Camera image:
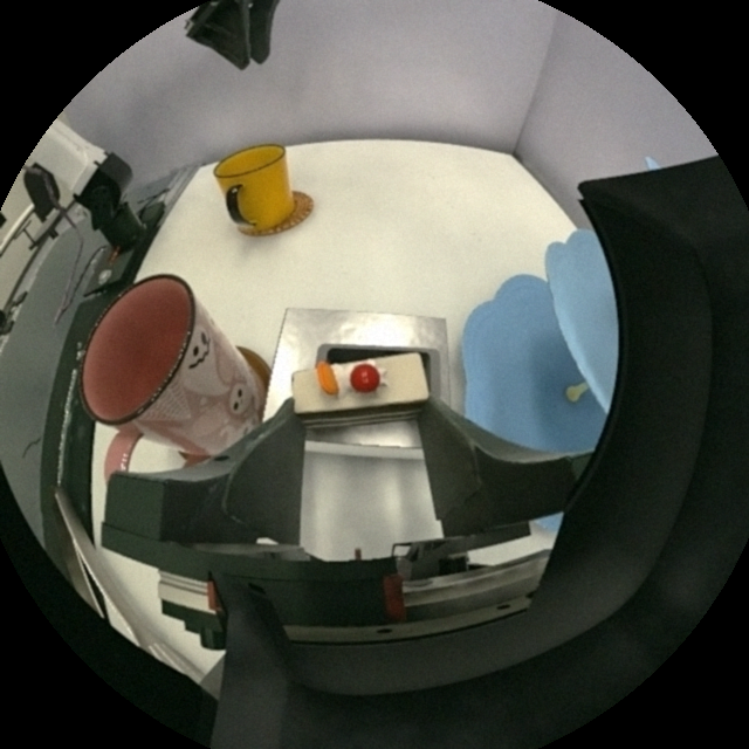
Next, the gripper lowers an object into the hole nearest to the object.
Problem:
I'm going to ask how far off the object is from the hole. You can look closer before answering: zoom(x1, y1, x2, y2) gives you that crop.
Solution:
zoom(210, 270, 440, 500)
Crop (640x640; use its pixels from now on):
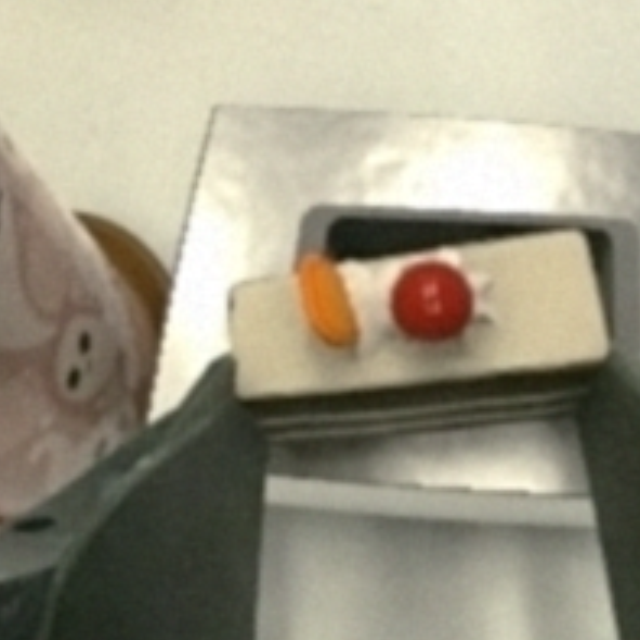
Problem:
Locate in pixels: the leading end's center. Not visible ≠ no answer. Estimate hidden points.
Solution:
[414, 378]
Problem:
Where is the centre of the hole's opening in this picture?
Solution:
[468, 278]
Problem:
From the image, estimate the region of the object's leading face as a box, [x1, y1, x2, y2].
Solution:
[265, 306, 565, 447]
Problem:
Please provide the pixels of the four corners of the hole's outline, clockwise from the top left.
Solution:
[329, 208], [613, 229], [615, 350], [312, 329]
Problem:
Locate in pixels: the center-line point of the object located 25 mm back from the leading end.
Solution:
[415, 335]
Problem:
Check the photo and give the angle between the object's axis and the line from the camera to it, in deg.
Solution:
18
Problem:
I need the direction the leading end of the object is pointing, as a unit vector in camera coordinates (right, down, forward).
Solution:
[-0.05, 0.41, 0.91]
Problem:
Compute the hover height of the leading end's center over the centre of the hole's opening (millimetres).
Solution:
6.1
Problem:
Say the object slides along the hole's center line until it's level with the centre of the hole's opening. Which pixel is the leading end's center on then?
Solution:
[415, 385]
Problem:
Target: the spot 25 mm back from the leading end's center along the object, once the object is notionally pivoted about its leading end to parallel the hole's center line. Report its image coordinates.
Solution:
[412, 338]
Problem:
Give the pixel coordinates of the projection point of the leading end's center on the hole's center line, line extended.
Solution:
[469, 266]
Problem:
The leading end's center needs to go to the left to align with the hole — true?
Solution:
no
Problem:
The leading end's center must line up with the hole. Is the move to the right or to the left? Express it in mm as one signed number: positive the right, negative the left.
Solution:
10.8
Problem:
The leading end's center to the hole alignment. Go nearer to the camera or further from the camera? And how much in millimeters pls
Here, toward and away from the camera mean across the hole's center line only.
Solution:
26.3 mm further
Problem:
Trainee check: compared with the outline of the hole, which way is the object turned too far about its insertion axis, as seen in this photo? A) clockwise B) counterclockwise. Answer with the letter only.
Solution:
B
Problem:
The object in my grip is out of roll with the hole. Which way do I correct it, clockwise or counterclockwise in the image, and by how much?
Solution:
Clockwise, by 12°.
